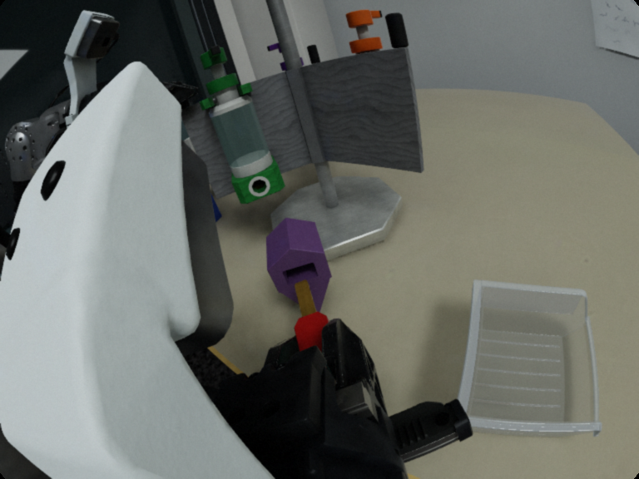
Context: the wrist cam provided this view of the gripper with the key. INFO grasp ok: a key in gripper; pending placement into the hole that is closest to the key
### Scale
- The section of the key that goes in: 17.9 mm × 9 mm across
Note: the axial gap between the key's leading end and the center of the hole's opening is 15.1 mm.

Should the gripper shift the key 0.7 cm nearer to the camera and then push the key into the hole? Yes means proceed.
No. That move goes the wrong way. Tilt the key's rear end 3° to the left and 7° nearer to the camera, pivoting on its leading end. Turn it 4° clockwise, as seen from its rear end. Move the key 0.7 cm further from the camera. Then push it straight in.

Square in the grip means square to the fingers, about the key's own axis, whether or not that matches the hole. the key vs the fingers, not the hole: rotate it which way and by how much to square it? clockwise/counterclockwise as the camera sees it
counterclockwise, 7°

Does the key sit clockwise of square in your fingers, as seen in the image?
Yes

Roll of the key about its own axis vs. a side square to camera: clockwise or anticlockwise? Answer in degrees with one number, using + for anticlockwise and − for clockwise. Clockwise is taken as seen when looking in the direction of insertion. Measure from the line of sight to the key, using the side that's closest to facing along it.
+10

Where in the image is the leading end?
[300, 281]

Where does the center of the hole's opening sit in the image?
[300, 274]

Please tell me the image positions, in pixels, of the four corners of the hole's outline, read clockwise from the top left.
[281, 271], [313, 262], [318, 276], [288, 285]

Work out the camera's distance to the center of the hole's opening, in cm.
19.5 cm

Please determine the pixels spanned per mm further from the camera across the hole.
1.0

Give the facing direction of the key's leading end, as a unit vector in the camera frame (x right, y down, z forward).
[-0.24, -0.64, 0.73]

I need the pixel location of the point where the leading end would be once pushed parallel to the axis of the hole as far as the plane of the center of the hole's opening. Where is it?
[298, 267]

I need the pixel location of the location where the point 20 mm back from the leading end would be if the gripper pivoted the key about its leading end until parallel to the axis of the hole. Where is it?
[304, 304]

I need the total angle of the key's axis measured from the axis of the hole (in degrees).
8
